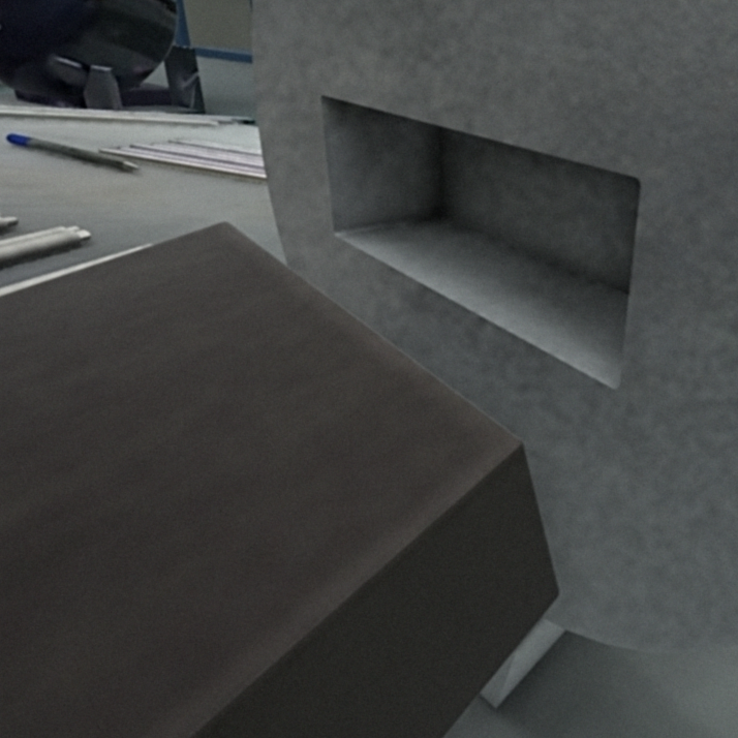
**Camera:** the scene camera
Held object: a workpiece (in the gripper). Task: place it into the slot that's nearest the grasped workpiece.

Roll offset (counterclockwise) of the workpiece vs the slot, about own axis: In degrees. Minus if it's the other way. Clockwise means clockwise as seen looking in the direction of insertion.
-0.5

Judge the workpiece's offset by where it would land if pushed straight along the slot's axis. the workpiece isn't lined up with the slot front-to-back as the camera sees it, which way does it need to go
forward, toward the camera

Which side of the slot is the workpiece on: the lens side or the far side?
the far side

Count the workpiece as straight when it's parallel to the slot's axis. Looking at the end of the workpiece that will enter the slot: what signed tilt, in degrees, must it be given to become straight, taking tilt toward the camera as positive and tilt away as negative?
-7.7°

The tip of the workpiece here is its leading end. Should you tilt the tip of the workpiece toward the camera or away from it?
away

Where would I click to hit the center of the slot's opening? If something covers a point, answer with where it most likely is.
[441, 215]

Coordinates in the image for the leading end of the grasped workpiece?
[365, 373]

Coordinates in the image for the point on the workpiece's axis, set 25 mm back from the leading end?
[109, 527]

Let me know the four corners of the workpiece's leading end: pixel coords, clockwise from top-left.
[226, 218], [526, 440], [563, 594], [291, 342]

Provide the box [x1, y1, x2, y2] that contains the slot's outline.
[320, 94, 641, 391]

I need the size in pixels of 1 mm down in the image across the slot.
6.9

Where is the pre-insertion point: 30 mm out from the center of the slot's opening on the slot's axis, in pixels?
[164, 263]

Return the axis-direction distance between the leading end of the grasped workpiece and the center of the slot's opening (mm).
14.3 mm

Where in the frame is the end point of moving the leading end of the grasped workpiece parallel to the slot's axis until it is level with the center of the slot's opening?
[461, 335]

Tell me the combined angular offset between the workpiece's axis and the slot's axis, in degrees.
14.4°
